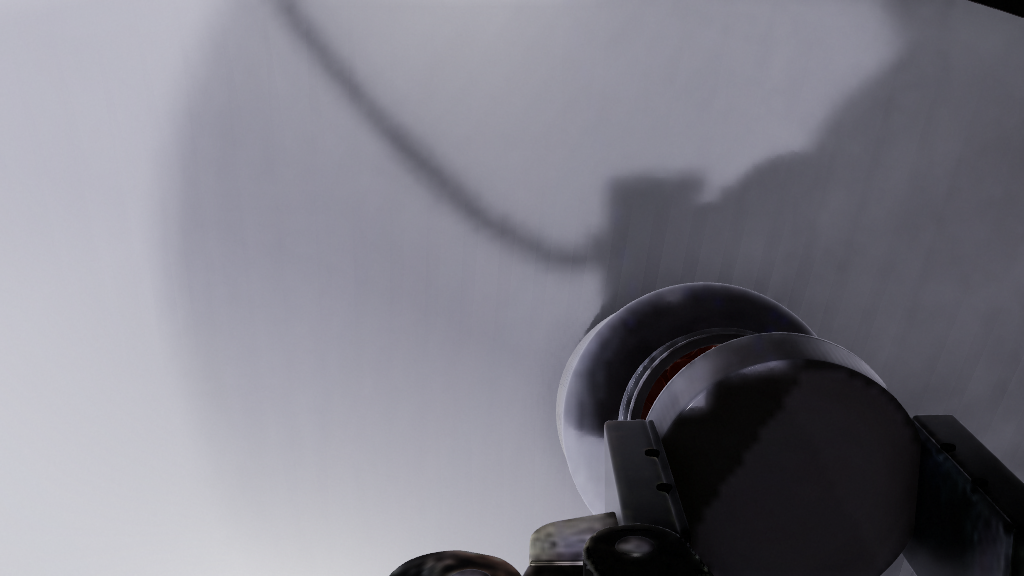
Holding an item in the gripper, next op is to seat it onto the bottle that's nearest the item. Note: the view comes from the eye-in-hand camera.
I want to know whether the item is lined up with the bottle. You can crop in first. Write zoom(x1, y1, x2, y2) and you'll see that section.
zoom(550, 156, 970, 576)
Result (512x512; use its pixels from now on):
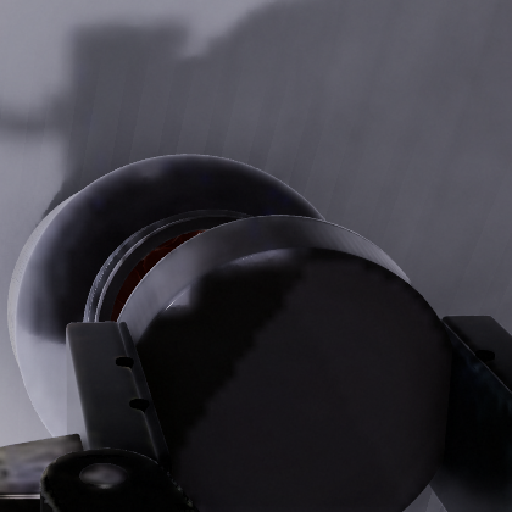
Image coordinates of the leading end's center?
[268, 368]
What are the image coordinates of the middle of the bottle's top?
[219, 338]
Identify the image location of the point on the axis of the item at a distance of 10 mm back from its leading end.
[288, 404]
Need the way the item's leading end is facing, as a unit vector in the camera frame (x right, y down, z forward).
[-0.01, -0.28, 0.96]
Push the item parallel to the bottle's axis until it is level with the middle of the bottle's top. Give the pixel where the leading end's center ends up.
[229, 353]
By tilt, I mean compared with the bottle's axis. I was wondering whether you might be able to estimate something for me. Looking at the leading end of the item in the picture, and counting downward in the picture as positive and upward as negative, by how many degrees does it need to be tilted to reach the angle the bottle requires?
+20°
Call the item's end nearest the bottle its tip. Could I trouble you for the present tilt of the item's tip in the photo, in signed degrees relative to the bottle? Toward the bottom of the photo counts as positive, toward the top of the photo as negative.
-20°
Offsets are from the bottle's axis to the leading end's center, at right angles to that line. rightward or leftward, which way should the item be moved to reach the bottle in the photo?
leftward
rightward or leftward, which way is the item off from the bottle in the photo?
rightward
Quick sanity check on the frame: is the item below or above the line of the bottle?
Below
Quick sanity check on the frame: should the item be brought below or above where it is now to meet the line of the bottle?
Above
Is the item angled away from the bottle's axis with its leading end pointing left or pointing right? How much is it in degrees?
left, 1°
